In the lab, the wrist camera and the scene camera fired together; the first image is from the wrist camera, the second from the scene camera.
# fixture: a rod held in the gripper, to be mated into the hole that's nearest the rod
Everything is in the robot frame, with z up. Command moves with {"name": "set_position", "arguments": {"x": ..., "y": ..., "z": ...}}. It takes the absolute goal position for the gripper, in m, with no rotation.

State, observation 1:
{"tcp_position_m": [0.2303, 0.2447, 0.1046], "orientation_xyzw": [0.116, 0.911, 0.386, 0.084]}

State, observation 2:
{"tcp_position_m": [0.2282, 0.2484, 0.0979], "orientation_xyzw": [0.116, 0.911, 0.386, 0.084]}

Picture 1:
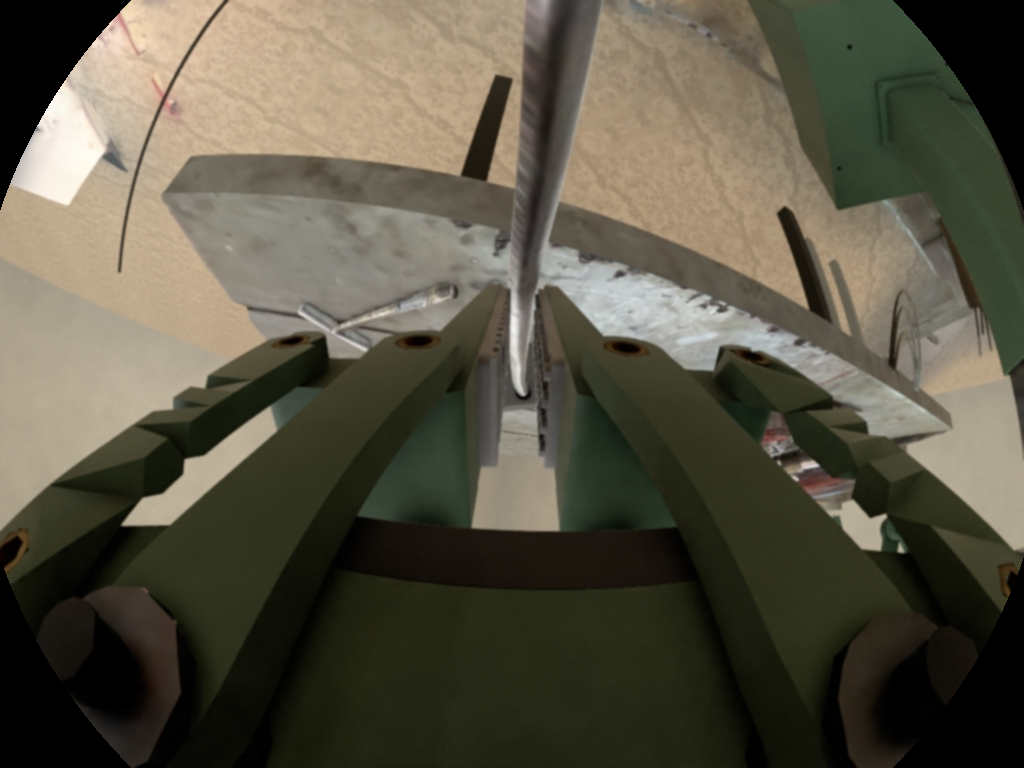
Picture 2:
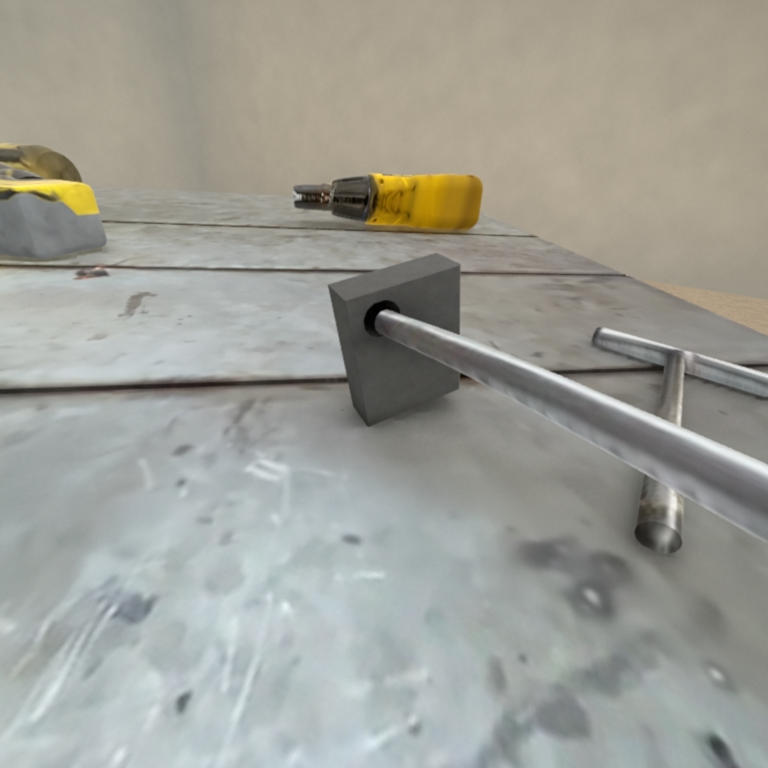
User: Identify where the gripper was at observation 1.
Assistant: [0.2303, 0.2447, 0.1046]
